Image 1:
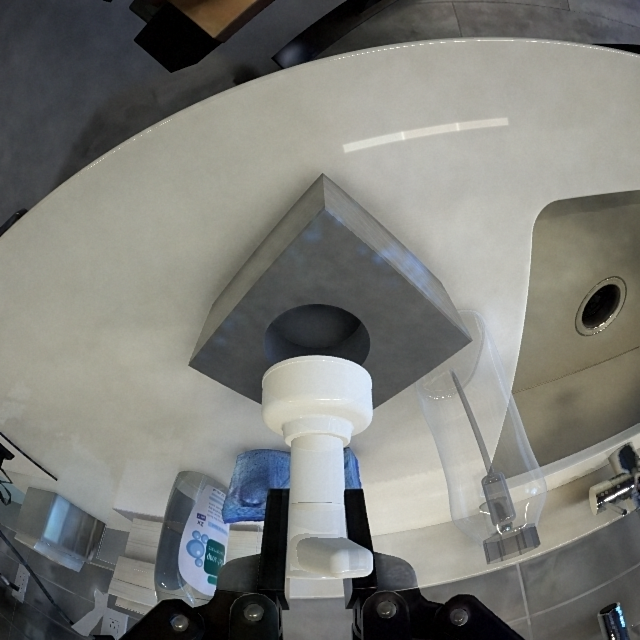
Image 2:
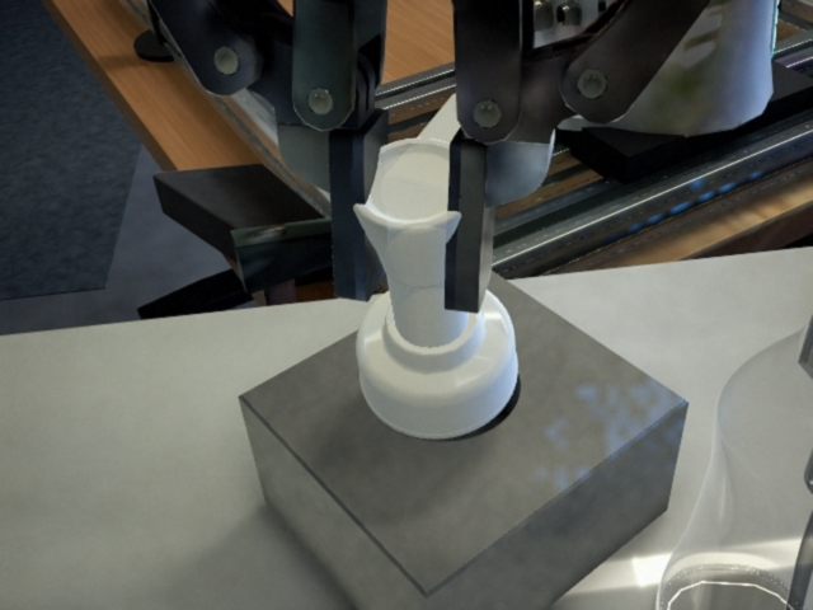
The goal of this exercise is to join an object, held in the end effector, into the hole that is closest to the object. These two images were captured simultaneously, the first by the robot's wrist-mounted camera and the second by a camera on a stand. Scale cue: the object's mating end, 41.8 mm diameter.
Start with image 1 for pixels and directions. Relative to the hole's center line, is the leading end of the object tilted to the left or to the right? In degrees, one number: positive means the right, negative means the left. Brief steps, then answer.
Leading end at [316, 385]
50 mm back along its center line: [316, 517]
If it were straight, that would be at [317, 510]
The difference has a component of 1.5 px to the left
At about 3.27 px/mm, that's 1.5 / 3.27 = 0.5 mm
Its rear end leans asin(0.5 / 50) = 1° that way, so its leading end points to the right
So: 1
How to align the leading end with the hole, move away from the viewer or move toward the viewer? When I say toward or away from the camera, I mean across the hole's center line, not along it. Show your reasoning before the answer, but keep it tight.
Image 1: leading end at [316, 385], hole at [316, 348]
Image 2: leading end at [438, 369], hole at [444, 384]
Let g be the gap along the axis, d the offset away from image 1's camera, and s the offset to the right in image 1
s ≈ 0.0 mm
In image 1 it looks 14.3 mm out along the axis: 0.68 g + 0.74 d = 14.3
In image 2 it looks 3.8 mm out along the axis: 0.7 g - 0.7 d - 0.14 s = 3.8
Solving: g = 12.9 mm, d = 7.5 mm
So: toward
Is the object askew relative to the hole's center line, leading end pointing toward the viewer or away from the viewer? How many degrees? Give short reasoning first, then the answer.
If it were straight, the object would be seen about 49° from end-on
It's seen about 62° from end-on
Its rear end leans 62 - 49 = 13° away from the viewer, so its leading end points toward the viewer
So: toward, 13 degrees
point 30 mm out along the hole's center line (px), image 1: [316, 408]
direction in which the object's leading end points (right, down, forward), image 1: [0.00, -0.77, 0.64]
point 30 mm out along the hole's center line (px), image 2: [440, 302]
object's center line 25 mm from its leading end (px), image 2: [430, 313]
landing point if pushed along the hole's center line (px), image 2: [440, 403]
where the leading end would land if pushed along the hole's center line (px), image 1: [316, 361]
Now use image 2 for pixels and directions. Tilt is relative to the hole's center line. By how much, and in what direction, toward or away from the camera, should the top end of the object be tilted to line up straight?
12° away from the camera
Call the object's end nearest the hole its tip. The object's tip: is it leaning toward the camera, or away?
away
